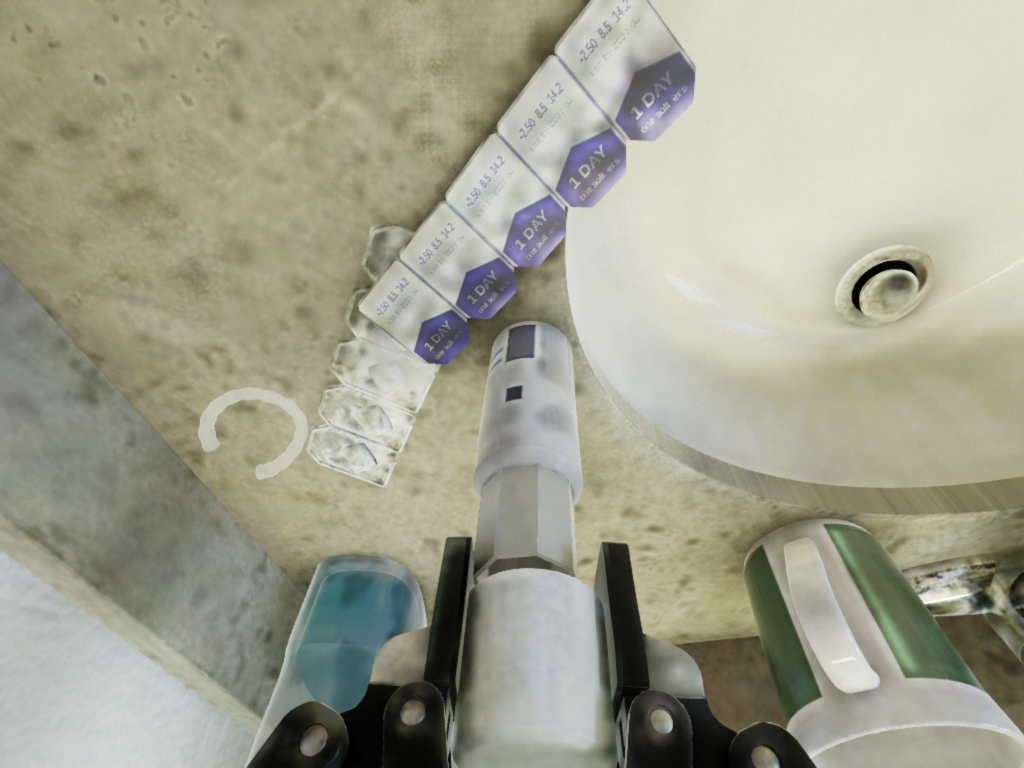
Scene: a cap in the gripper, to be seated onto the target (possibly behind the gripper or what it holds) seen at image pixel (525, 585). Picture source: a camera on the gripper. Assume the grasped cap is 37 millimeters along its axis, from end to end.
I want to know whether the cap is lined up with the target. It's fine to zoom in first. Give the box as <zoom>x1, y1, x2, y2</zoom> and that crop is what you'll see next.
<zoom>400, 418, 750, 768</zoom>
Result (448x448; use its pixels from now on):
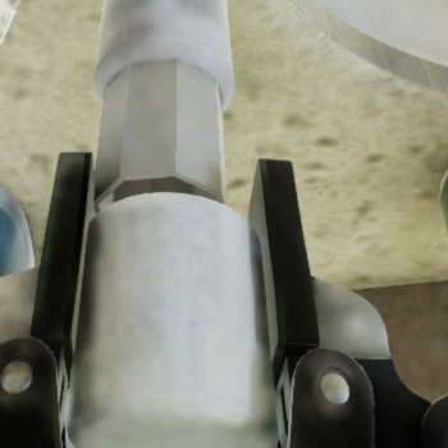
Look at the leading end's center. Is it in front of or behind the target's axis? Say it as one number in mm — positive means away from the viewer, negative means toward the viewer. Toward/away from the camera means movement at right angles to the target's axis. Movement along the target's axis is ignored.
-3.6
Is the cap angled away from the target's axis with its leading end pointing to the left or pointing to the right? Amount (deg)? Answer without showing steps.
Right, 0.4°
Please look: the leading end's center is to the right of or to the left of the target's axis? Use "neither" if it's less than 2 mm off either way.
Right
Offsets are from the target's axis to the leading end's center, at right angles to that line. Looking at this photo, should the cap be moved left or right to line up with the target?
It should be moved left.
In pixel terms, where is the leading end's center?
(171, 237)
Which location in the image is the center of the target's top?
(160, 214)
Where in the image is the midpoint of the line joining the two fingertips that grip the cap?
(172, 179)
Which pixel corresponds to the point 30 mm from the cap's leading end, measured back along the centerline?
(168, 404)
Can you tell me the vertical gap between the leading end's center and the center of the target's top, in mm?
7.5 mm
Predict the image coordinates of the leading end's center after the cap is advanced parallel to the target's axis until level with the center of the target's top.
(172, 205)
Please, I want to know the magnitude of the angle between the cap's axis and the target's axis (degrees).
0.9°
